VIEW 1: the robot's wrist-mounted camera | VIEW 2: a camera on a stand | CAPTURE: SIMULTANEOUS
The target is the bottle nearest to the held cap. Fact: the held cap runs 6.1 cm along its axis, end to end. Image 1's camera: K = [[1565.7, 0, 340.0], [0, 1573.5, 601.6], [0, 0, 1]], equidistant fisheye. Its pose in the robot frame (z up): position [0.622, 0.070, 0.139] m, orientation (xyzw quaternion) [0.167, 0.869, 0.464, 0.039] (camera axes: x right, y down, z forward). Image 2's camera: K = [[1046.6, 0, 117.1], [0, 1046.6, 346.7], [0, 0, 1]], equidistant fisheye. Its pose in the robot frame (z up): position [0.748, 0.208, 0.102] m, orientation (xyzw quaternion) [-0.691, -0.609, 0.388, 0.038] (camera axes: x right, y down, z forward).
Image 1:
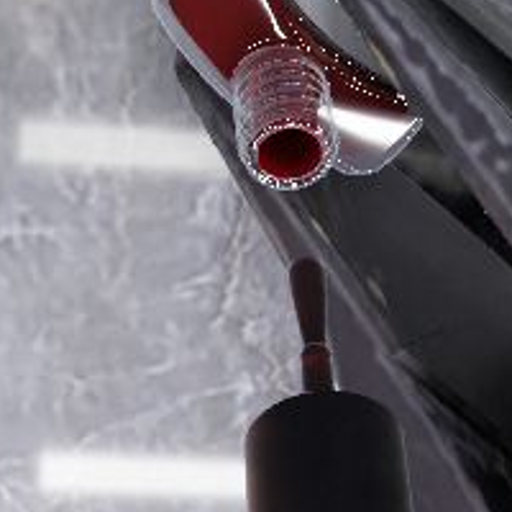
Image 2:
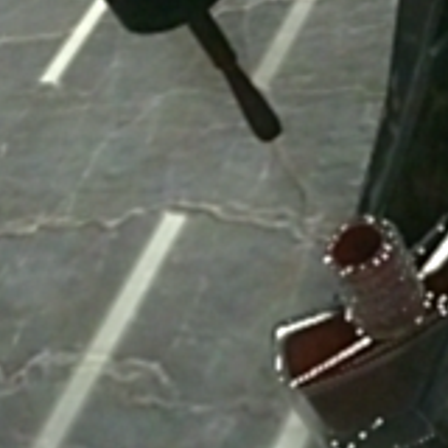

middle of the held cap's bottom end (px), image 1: (305, 265)
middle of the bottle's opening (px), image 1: (289, 154)
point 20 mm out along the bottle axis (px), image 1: (301, 271)
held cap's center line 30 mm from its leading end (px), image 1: (325, 485)
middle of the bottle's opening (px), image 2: (357, 244)
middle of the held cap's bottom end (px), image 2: (271, 134)
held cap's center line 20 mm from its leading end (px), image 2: (198, 20)
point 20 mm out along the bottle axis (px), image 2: (304, 149)
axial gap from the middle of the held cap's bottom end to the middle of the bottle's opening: 2.28 cm
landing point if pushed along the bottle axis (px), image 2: (334, 243)
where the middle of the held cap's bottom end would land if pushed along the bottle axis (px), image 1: (291, 131)
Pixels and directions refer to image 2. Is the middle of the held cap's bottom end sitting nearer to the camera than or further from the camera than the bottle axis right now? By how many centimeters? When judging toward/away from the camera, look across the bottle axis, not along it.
further, 0.22 cm
